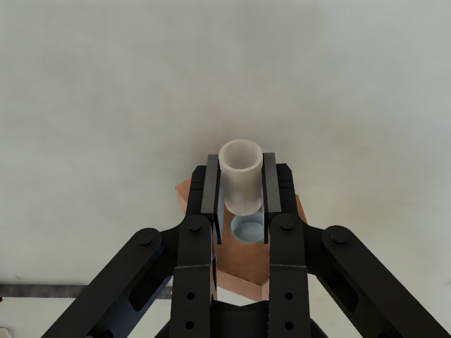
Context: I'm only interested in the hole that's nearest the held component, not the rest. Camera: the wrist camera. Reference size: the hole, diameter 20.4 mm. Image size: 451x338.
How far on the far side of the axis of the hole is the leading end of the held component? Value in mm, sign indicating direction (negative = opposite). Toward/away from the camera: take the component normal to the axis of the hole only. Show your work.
Leading end at (243, 199), hole at (250, 225)
Gap along the axis ≈ 14.9 mm
Pushed straight in, it lands at (244, 217)
Its miss has a component of 8.0 px farther from the camera
Scale that way ≈ 1.54 px/mm
Offset = 8.0 / 1.54 = 5.2 mm
So: 5.2

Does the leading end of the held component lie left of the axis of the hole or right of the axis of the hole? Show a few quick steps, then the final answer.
Leading end at (243, 199), hole at (250, 225)
Gap along the axis ≈ 14.9 mm
Pushed straight in, it lands at (244, 217)
Its miss has a component of 5.8 px left
Scale that way ≈ 1.9 px/mm
Offset = 5.8 / 1.9 = 3.1 mm
So: Left

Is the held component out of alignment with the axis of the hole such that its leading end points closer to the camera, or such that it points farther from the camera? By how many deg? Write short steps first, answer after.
If it were straight, the held component would be seen about 40° from end-on
It's seen about 35° from end-on
Its rear end leans 40 - 35 = 5° closer to the camera, so its leading end points farther from the camera
So: 5° farther

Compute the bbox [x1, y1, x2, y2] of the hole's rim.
[230, 209, 270, 242]

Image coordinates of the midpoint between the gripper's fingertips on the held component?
(242, 177)

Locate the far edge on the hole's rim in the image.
(249, 210)

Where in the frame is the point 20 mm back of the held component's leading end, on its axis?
(241, 175)

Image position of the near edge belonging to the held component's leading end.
(244, 216)

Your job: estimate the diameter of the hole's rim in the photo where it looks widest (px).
39

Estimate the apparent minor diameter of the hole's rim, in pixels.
32

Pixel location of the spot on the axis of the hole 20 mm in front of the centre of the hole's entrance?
(249, 201)

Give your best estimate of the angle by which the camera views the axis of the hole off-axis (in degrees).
36

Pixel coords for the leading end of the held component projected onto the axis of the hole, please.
(249, 207)

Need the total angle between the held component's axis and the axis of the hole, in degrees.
5
